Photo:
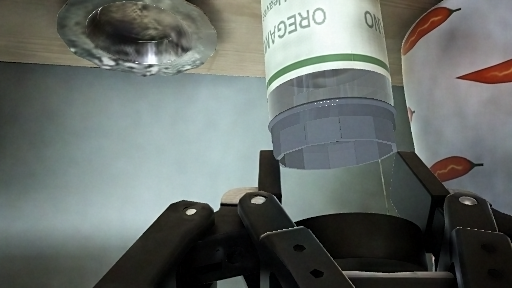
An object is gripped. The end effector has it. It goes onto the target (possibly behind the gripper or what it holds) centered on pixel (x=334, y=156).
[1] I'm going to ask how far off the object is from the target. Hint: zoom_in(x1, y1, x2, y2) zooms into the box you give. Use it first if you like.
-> zoom_in(240, 58, 470, 288)
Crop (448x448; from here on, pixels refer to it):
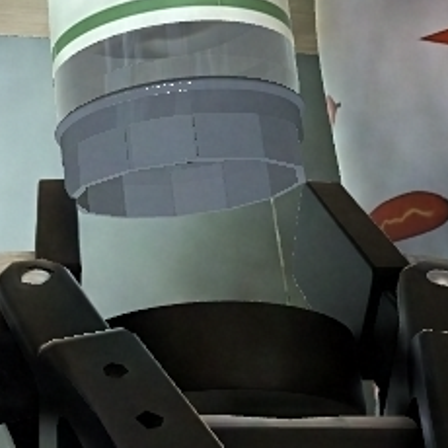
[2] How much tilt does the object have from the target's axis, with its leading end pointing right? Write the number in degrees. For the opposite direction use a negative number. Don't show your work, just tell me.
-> 1
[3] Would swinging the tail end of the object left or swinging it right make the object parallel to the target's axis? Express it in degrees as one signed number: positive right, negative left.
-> 1
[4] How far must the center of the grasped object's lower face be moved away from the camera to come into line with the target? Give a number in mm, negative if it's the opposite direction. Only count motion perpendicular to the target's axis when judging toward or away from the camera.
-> 0
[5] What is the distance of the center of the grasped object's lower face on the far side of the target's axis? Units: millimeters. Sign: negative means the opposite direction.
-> 0
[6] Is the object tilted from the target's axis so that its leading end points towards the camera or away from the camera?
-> away
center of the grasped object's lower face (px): (205, 352)
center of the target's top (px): (184, 192)
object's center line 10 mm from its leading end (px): (211, 409)
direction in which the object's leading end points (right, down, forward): [0.01, -0.86, 0.51]
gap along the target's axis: 30 mm
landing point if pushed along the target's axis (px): (185, 192)
